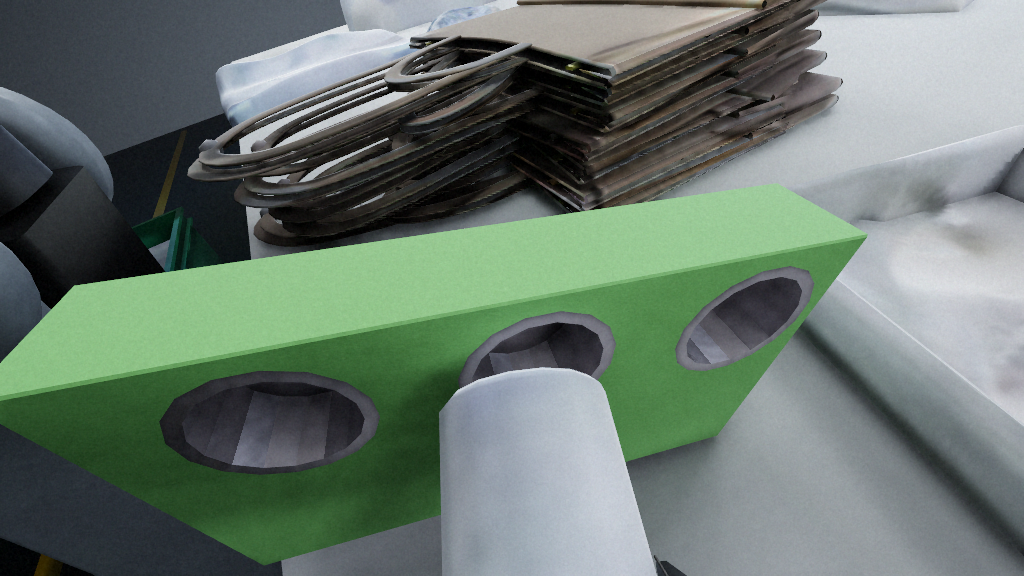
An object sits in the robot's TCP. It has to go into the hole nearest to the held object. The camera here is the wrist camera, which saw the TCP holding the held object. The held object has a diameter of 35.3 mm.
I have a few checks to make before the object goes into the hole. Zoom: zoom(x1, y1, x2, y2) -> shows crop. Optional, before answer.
zoom(270, 146, 700, 576)
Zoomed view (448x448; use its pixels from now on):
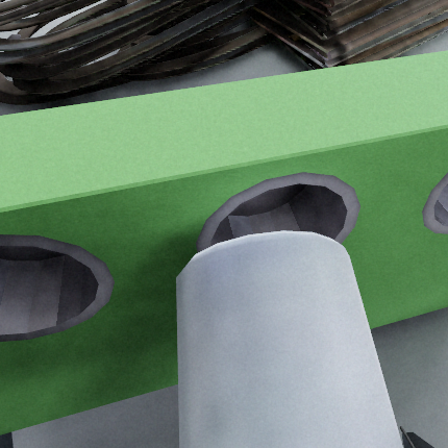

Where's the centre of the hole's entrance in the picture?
(280, 234)

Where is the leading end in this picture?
(262, 260)

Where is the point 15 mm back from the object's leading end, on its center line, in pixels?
(273, 338)

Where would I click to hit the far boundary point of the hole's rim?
(291, 268)

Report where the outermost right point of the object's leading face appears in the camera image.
(342, 246)

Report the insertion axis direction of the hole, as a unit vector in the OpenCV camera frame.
[-0.25, -0.64, 0.72]

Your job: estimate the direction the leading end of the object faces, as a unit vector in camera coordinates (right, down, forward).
[-0.13, -0.82, 0.56]

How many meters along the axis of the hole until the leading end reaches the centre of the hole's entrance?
0.0126 m

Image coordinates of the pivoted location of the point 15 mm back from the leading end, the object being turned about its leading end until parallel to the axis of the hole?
(284, 330)

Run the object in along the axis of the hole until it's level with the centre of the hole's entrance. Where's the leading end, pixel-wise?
(247, 215)

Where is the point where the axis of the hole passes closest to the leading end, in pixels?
(297, 277)

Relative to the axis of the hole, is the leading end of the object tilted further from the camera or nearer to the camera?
nearer

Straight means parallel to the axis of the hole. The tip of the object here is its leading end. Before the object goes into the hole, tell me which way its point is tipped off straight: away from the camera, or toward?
Toward

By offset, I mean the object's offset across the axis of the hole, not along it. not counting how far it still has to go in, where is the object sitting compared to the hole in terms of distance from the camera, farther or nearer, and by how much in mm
nearer, 12.3 mm

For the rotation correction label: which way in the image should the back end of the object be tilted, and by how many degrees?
Right, 10°

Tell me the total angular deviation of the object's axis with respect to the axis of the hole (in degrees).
15
